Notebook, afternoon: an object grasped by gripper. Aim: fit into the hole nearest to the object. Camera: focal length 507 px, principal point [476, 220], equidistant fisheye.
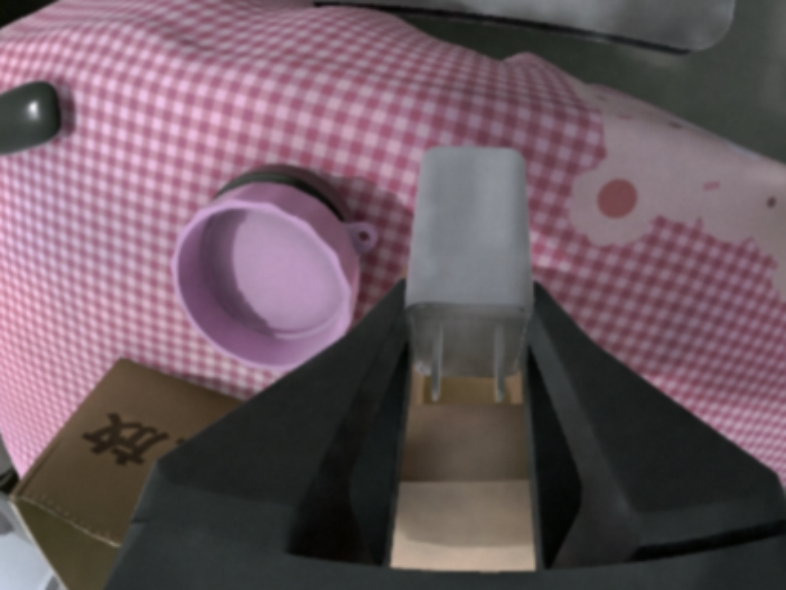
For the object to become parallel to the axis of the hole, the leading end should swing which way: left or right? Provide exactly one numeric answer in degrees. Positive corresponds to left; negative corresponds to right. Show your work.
Leading end at [468, 304]
30 mm back along its center line: [470, 242]
If it were straight, that would be at [469, 203]
The difference has a component of 1.5 px right
At about 4.12 px/mm, that's 1.5 / 4.12 = 0.4 mm
Its rear end leans asin(0.4 / 30) = 1° that way, so its leading end points left
So: -1
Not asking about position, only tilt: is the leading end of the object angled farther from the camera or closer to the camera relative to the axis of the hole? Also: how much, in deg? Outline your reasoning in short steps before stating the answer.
If it were straight, the object would be seen about 59° from end-on
It's seen about 29° from end-on
Its rear end leans 59 - 29 = 30° closer to the camera, so its leading end points farther from the camera
So: 30° farther
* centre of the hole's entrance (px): [467, 351]
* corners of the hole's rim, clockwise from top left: [422, 310], [509, 310], [526, 403], [413, 404]
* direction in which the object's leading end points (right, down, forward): [-0.03, 0.62, 0.78]
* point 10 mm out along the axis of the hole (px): [467, 323]
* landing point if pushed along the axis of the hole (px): [468, 351]
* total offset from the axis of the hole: 0.2 mm
